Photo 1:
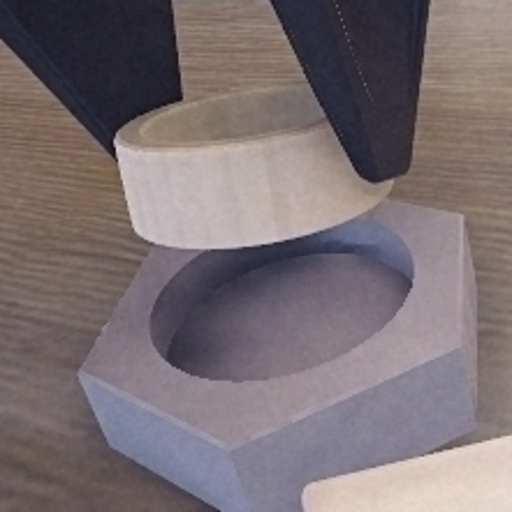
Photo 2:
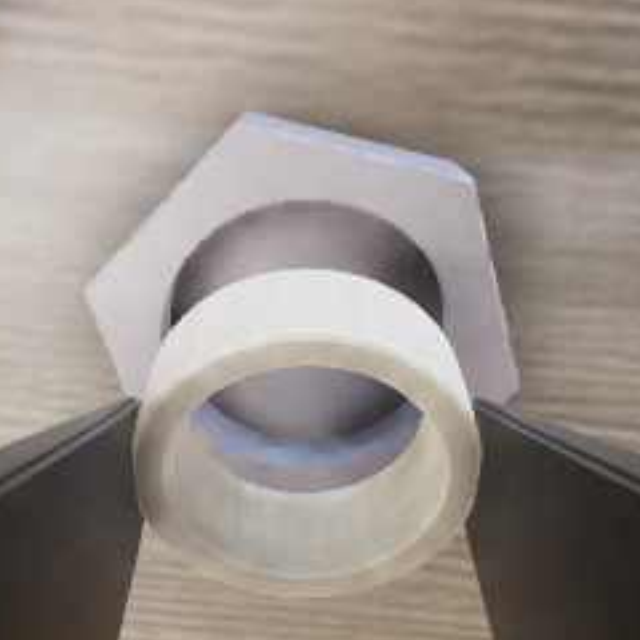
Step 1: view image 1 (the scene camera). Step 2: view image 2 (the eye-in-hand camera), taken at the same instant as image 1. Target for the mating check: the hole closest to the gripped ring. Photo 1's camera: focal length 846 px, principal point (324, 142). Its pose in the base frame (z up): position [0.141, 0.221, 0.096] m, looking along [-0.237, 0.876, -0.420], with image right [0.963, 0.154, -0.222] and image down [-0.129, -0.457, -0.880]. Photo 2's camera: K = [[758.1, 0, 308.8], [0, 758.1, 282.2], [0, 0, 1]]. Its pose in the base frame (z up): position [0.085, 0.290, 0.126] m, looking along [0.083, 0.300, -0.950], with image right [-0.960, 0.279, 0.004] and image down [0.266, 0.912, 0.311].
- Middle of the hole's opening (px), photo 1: (280, 287)
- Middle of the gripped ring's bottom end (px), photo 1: (263, 197)
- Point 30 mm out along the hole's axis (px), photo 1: (233, 129)
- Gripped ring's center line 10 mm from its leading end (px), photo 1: (253, 138)
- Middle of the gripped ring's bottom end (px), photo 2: (305, 404)
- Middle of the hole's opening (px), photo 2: (307, 342)
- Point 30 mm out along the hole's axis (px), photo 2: (307, 440)
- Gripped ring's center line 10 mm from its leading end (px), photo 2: (306, 454)
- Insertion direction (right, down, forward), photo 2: [0.00, -0.31, 0.95]
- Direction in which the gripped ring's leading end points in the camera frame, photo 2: [-0.01, -0.49, 0.87]
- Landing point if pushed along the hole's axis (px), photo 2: (305, 355)
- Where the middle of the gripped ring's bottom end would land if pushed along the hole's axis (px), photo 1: (288, 279)
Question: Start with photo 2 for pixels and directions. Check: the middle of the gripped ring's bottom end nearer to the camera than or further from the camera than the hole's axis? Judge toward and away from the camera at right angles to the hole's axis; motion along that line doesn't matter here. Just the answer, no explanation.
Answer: Further
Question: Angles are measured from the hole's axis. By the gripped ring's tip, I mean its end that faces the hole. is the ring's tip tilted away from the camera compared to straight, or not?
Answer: no
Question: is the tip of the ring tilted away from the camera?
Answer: no
